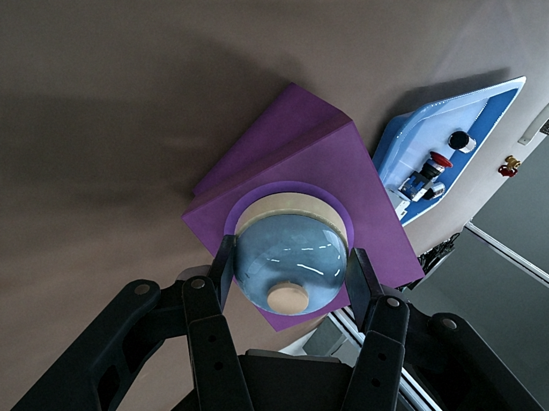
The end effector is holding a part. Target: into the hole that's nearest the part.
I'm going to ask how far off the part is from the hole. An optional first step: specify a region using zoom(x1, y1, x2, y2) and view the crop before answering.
zoom(130, 110, 370, 350)
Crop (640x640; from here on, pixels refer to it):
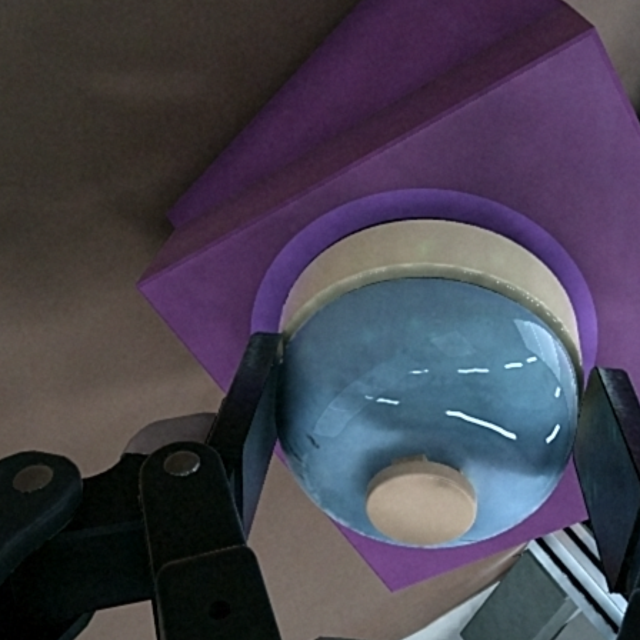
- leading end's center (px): [426, 345]
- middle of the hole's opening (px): [422, 349]
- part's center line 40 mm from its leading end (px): [421, 488]
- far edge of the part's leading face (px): [427, 447]
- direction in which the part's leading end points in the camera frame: [0.07, -0.55, 0.83]
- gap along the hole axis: 4.9 mm
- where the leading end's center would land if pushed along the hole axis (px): [426, 333]
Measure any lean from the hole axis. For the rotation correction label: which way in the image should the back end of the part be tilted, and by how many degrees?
Right, 2°
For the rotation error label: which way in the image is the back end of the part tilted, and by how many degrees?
Left, 2°
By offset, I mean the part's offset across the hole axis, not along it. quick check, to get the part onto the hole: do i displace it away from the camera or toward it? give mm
away from the camera, 4.4 mm
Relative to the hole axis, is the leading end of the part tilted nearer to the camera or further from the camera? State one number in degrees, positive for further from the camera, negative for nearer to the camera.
-7
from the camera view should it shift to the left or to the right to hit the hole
to the left
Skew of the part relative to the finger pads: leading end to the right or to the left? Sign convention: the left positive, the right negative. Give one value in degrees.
0
